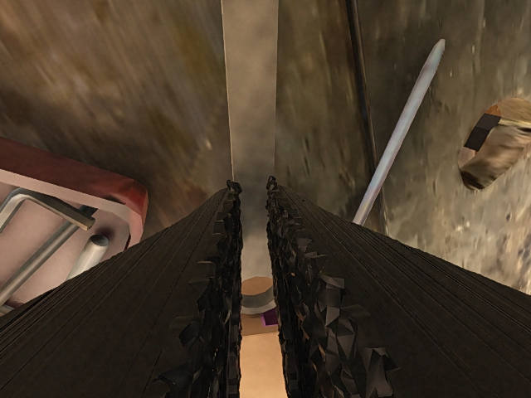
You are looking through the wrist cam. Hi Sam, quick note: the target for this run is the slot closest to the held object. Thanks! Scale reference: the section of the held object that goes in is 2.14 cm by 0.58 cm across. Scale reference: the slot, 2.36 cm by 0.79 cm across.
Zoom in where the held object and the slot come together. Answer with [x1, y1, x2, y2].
[90, 100, 380, 390]
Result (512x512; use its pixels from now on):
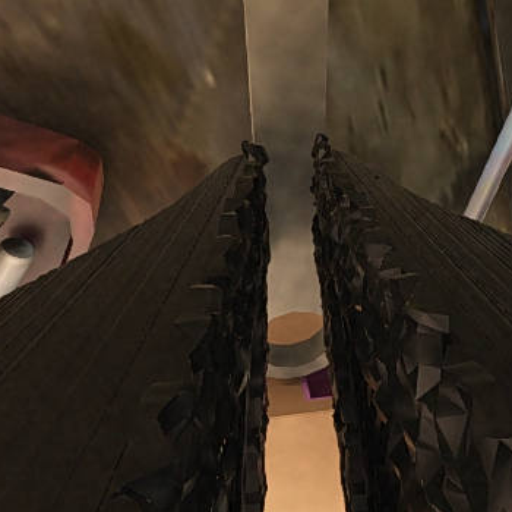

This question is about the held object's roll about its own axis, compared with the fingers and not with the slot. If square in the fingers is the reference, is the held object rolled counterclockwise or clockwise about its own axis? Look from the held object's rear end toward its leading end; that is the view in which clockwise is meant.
Counterclockwise

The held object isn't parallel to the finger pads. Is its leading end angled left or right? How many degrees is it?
0.6° left

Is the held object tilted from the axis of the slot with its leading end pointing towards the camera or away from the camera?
Away

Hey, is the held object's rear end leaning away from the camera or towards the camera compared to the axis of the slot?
Towards

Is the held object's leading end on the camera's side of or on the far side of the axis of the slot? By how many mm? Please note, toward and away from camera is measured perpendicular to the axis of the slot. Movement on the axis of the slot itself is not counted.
2.1 mm to the camera's side

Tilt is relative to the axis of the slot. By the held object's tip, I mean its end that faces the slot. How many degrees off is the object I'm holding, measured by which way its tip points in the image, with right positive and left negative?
2.7°

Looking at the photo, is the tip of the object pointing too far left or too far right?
It's pointing too far right.

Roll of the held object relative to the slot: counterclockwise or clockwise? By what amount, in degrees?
0.7° clockwise

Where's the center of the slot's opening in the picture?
[361, 376]

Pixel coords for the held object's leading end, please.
[292, 365]

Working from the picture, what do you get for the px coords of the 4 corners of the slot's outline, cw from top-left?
[303, 367], [407, 356], [421, 385], [310, 398]

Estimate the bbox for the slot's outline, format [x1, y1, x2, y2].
[303, 356, 421, 398]

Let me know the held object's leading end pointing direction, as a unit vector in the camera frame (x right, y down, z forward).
[-0.01, 0.85, 0.52]

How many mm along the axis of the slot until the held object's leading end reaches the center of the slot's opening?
2.7 mm

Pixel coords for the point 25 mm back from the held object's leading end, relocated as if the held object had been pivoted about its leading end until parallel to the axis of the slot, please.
[299, 267]

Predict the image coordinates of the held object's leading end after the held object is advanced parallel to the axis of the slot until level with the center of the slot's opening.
[292, 374]

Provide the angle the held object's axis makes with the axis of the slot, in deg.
5.7
